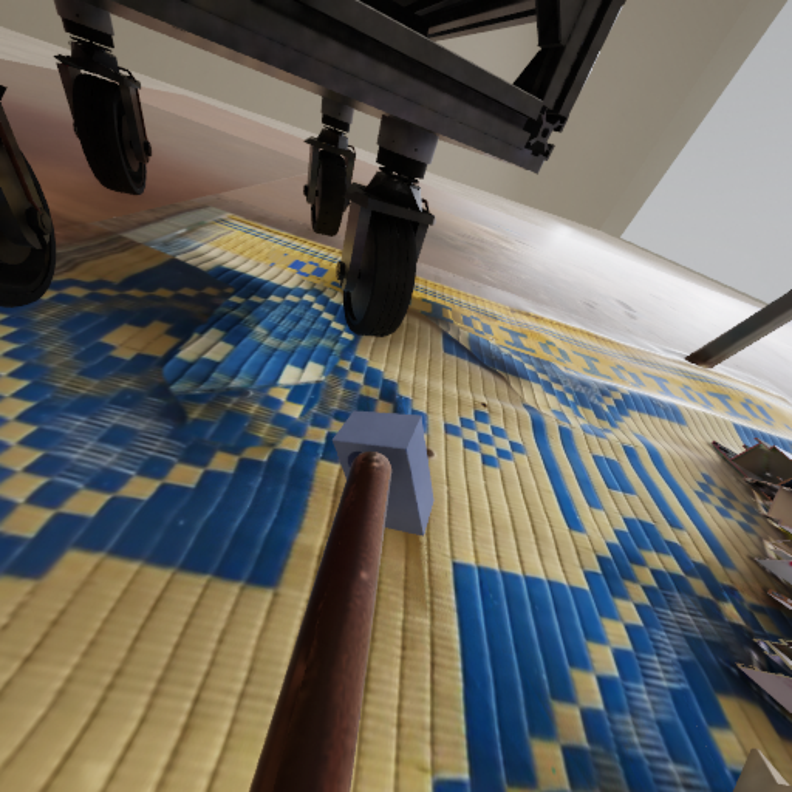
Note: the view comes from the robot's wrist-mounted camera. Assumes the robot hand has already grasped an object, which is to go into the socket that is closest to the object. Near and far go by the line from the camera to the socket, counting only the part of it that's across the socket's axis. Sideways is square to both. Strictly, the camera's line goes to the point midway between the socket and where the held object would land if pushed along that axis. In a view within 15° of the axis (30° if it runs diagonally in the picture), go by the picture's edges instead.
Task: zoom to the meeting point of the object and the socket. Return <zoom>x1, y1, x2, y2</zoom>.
<zoom>200, 370, 480, 650</zoom>
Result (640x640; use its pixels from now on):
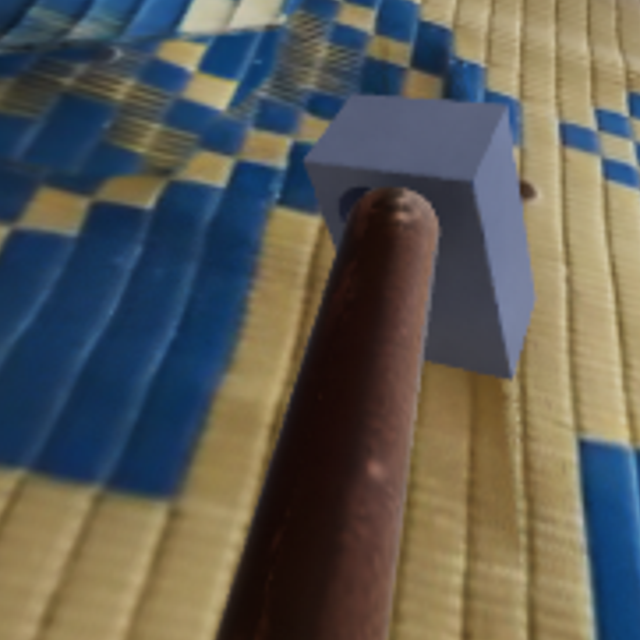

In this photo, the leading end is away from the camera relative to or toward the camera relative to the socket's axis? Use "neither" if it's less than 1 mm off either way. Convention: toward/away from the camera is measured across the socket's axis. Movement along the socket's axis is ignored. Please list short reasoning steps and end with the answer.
Leading end at (394, 220), socket at (379, 220)
Gap along the axis ≈ 13.3 mm
Pushed straight in, it lands at (415, 182)
Its miss has a component of 50.9 px toward the camera
Scale that way ≈ 2.43 px/mm
Offset = 50.9 / 2.43 = 20.9 mm
=> Toward

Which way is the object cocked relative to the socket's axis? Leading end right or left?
Left

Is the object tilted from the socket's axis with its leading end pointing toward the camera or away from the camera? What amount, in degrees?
13° away

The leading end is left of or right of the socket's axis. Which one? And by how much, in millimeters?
3.3 mm right

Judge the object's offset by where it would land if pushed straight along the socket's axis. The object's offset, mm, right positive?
3.3 mm
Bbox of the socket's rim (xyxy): [338, 186, 422, 253]
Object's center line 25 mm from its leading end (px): (376, 300)
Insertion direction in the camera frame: [0.33, -0.55, 0.77]
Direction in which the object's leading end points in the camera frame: [0.08, -0.45, 0.89]
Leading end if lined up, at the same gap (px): (358, 258)
